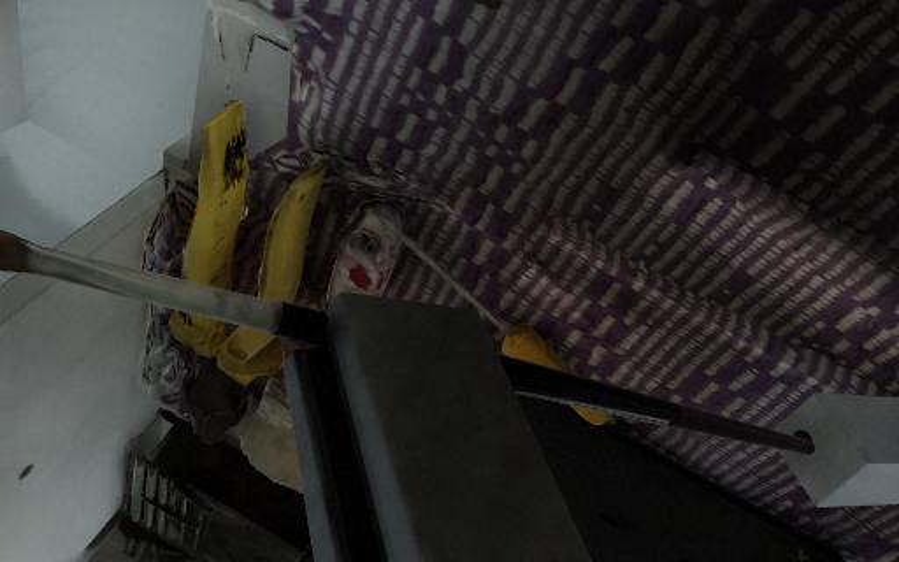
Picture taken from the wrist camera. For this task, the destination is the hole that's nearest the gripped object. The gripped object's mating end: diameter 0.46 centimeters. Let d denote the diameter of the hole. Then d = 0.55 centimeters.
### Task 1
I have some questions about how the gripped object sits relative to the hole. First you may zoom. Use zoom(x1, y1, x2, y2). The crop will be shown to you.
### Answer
zoom(680, 340, 880, 540)
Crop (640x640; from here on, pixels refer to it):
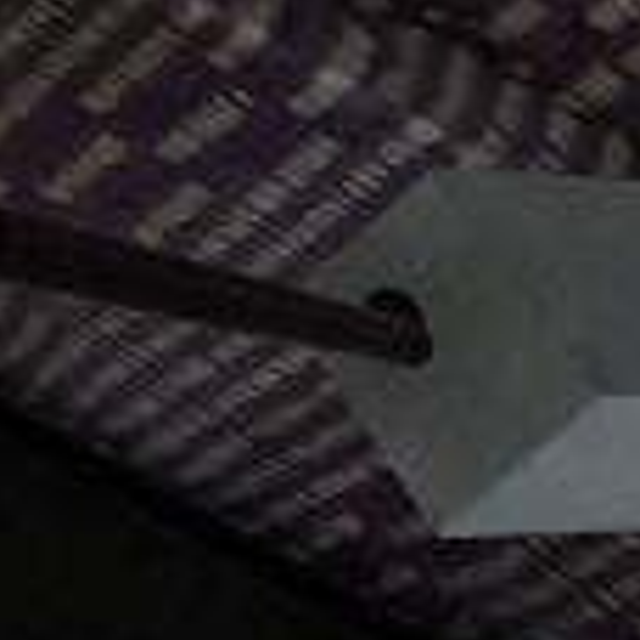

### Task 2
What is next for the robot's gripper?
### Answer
Tilt the gripped object's back end 7° toward the bottom of the picture and 10° further from the camera, pivoting on its leading end. Move the gripped object 1.5 mm toward the top of the picture and 5.8 mm further from the camera. Then slide it straight in.

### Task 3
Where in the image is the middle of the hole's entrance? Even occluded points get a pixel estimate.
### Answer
[392, 326]

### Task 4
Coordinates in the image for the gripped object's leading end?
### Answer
[420, 347]

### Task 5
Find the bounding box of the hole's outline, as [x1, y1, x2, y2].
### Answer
[361, 290, 423, 363]

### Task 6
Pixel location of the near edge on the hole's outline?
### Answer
[423, 327]

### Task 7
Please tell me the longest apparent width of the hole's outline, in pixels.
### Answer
74

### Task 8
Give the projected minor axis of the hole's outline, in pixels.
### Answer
60

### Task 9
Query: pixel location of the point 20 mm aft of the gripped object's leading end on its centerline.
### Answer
[266, 309]

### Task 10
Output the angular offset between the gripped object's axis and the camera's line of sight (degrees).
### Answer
29

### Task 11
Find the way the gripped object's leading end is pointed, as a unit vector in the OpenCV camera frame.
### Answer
[0.81, 0.26, 0.52]

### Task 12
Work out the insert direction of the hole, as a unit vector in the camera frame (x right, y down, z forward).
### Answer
[0.91, 0.11, 0.40]

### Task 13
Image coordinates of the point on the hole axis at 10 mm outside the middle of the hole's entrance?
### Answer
[300, 325]

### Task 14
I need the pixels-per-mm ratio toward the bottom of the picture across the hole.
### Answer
13.2

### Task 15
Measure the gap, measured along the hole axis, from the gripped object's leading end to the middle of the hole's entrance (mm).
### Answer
4.4

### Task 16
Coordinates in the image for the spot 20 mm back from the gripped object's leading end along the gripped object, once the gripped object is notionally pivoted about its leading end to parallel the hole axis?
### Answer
[225, 345]

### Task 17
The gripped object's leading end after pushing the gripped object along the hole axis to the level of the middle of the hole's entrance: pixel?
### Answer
[460, 347]

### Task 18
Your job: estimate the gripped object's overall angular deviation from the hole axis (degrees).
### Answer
12
